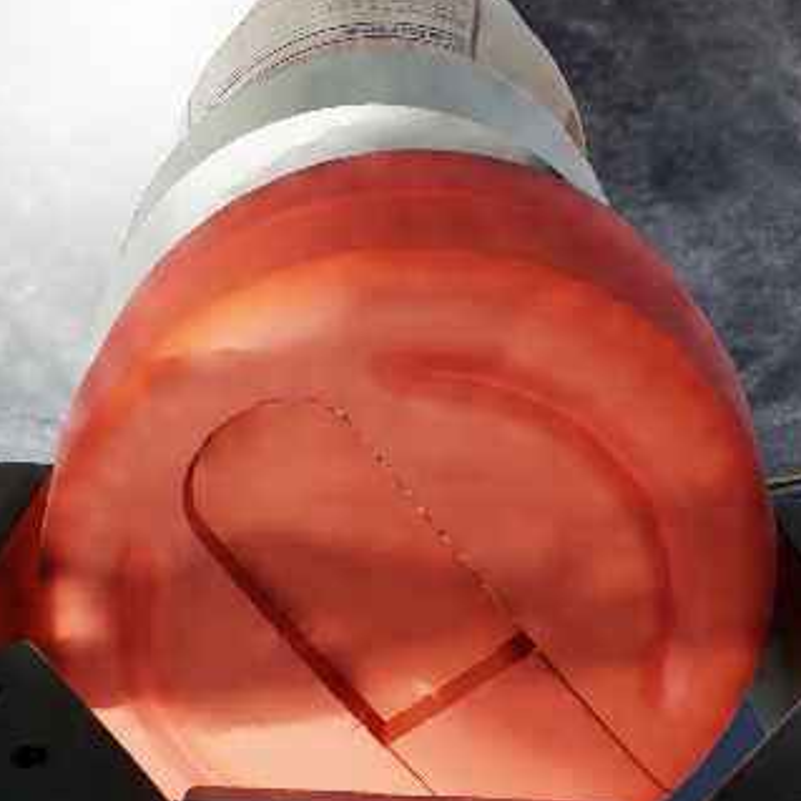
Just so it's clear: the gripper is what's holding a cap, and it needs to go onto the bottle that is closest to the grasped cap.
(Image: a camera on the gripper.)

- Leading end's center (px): x=400, y=465
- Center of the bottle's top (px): x=368, y=388
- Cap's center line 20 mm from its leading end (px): x=400, y=556
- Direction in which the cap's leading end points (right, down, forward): [0.03, -0.39, 0.92]
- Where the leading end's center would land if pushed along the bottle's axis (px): x=401, y=435
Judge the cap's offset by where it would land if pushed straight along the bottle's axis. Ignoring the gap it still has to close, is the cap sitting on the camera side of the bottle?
No
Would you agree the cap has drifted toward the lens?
No
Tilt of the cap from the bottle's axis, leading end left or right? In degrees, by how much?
1° left
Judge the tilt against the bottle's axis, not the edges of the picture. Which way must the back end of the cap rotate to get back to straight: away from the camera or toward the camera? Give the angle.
Toward the camera, 3°
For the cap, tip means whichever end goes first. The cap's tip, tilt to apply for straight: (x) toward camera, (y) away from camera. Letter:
y
